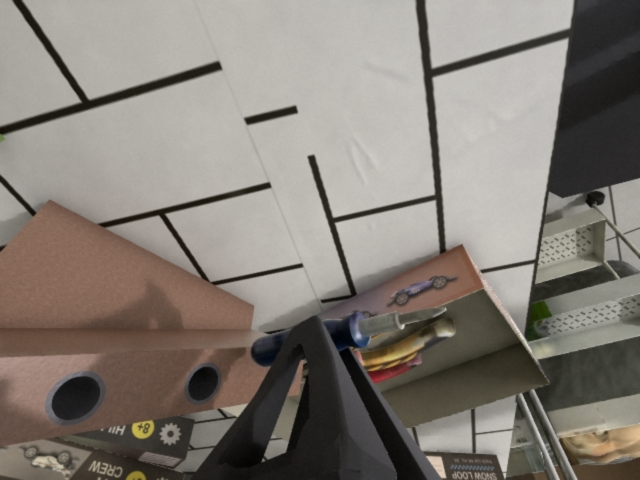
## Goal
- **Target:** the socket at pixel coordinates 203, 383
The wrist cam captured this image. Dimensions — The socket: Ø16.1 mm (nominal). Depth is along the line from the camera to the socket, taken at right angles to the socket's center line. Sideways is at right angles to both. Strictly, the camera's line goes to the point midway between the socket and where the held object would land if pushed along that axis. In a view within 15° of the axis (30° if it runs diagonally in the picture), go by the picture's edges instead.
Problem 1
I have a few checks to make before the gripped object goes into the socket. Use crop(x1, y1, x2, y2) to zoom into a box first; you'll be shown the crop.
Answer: crop(140, 260, 310, 430)
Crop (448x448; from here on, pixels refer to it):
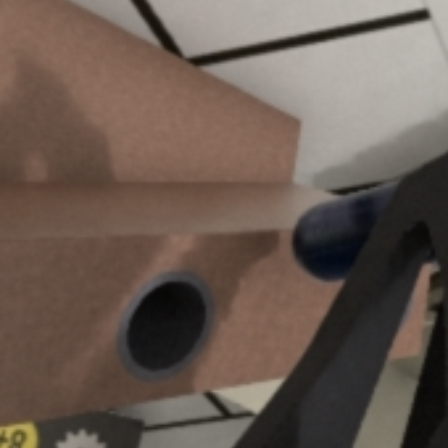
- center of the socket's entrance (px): (167, 325)
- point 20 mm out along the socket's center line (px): (229, 357)
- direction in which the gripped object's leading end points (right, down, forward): [-0.73, 0.33, 0.60]
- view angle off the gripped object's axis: 39°
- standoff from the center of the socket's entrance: 15.6 mm
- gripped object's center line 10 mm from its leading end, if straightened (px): (345, 257)
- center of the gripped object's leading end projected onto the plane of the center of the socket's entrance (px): (261, 228)

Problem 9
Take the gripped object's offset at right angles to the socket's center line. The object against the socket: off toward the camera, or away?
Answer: away

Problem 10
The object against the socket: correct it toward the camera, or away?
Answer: toward the camera

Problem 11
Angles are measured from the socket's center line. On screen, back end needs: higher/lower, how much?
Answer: Lower, 19°

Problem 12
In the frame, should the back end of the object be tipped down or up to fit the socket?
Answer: down
